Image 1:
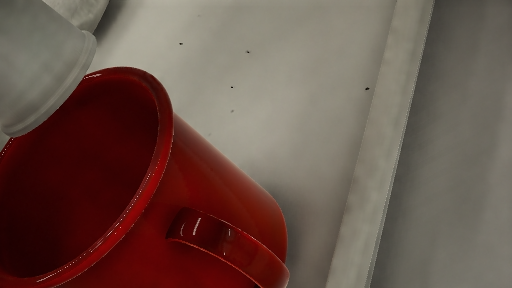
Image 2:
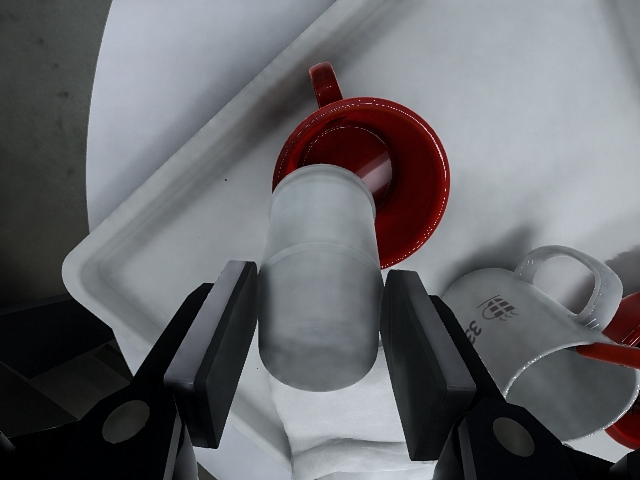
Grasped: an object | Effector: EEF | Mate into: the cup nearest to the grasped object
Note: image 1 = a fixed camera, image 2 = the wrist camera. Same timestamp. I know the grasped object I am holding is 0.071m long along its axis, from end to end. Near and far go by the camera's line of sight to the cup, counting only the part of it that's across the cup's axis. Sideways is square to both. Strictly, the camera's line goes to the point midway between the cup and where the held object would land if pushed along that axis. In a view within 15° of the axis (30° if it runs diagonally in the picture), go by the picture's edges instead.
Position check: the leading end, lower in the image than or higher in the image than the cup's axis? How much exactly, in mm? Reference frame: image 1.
higher, 20.5 mm
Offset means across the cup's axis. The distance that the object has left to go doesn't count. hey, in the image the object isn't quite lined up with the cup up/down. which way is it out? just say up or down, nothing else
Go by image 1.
up
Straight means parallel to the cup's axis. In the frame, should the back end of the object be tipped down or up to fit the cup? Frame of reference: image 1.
down
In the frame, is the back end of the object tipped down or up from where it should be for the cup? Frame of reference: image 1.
up
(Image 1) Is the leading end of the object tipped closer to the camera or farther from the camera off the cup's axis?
closer
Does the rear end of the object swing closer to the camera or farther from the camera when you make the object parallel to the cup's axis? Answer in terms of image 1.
closer
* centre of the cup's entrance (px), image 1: (66, 173)
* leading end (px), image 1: (51, 86)
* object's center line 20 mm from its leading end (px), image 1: (8, 49)
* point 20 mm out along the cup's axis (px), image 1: (28, 144)
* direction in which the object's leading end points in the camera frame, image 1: [0.68, 0.62, 0.40]
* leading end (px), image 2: (321, 214)
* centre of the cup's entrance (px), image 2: (361, 195)
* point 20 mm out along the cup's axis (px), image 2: (367, 204)
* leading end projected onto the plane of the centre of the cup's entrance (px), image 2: (322, 201)
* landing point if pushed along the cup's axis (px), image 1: (100, 126)
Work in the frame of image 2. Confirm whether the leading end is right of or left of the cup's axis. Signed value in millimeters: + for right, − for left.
-20.3
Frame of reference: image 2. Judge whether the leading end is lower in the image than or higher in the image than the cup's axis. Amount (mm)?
lower, 3.2 mm
